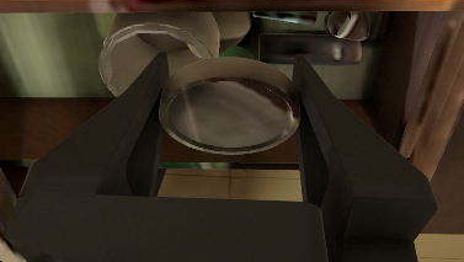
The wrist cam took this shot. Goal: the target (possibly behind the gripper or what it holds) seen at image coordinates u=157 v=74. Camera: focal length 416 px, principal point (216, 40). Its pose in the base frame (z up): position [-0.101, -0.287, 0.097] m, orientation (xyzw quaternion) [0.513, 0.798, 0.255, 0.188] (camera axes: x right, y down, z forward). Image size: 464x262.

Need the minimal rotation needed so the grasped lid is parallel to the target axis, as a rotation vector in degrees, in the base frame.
[4, -9, 0]
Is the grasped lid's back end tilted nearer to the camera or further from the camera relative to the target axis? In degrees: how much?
further, 9.9 degrees
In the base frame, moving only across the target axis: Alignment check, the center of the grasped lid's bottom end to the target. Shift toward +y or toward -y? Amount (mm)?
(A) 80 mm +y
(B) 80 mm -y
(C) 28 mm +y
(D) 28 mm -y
D
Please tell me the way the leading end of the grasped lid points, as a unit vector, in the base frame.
[-0.16, -0.07, -0.98]
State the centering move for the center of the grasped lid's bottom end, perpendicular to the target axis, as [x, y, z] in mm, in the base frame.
[11.8, -27.8, 0.0]
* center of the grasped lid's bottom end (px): (229, 100)
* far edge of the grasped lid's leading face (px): (220, 135)
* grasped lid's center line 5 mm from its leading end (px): (229, 111)
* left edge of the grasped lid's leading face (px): (161, 93)
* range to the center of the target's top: 17.6 cm
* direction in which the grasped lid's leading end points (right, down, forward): [0.04, -0.73, 0.68]
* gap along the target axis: 14 mm
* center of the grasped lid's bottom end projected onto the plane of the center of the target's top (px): (229, 77)
